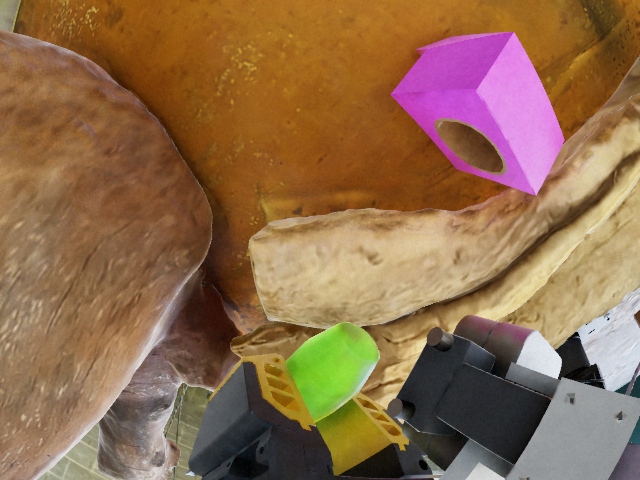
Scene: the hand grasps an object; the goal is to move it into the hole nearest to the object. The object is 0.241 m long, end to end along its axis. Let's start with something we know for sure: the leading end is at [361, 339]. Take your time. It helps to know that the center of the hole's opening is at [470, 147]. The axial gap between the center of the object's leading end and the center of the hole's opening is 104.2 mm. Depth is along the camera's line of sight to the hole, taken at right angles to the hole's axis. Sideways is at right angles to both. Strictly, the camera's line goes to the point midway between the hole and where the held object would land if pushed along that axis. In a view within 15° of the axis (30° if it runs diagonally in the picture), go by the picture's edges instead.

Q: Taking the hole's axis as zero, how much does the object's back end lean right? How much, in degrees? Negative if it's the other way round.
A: -4

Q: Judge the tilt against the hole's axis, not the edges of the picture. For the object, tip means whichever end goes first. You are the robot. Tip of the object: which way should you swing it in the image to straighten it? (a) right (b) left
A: b

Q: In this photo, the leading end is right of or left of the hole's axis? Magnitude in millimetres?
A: Right, 14 mm

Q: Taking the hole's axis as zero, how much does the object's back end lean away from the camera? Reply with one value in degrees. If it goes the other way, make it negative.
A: 7

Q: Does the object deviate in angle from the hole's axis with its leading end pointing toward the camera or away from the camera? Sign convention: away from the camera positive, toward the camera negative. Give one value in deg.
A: -7

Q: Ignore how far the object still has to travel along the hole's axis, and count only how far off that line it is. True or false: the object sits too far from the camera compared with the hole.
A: False
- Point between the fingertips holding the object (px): [301, 372]
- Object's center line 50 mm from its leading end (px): [298, 395]
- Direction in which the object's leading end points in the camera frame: [0.60, -0.75, -0.28]
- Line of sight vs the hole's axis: 66 degrees
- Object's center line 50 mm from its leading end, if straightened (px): [298, 405]
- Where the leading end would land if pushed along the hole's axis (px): [501, 152]
